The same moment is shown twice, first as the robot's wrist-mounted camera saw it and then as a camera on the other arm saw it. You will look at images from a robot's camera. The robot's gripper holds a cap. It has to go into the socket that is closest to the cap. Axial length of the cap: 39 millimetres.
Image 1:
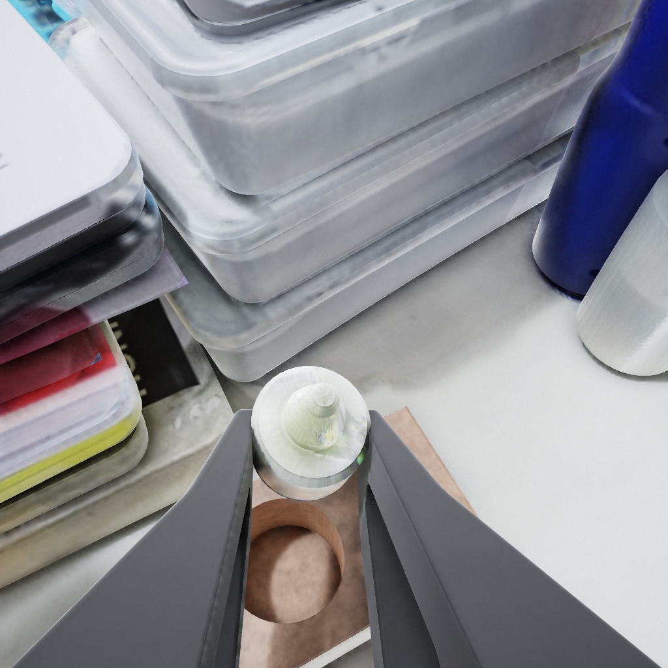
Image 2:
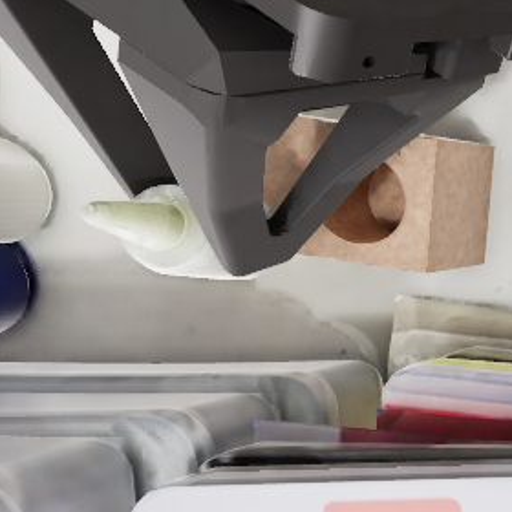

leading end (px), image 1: [302, 447]
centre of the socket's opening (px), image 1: [284, 558]
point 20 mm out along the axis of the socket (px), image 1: [279, 535]
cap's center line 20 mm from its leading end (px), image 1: [310, 423]
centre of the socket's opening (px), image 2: [359, 198]
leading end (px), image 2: [243, 238]
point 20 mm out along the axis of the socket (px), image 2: [306, 198]
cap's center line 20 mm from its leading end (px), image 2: [172, 227]
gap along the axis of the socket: 24.9 mm
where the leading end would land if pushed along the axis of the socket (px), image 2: [315, 233]
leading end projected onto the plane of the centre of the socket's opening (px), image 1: [305, 485]
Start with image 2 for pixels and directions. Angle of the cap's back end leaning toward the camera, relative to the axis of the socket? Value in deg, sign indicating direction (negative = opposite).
2
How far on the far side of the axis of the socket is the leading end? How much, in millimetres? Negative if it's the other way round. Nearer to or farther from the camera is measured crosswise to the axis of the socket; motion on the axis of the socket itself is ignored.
14.3
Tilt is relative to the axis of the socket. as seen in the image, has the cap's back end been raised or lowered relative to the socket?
it's been raised.
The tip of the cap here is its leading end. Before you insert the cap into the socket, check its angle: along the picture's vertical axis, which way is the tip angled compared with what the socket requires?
Down
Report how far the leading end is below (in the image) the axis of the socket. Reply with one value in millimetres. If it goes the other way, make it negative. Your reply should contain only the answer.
10.5
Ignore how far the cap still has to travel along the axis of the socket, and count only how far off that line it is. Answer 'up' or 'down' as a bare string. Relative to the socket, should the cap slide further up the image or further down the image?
up
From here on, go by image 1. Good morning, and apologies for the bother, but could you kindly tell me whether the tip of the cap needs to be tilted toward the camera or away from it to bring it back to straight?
Toward
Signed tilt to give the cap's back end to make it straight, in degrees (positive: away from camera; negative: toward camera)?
+10°
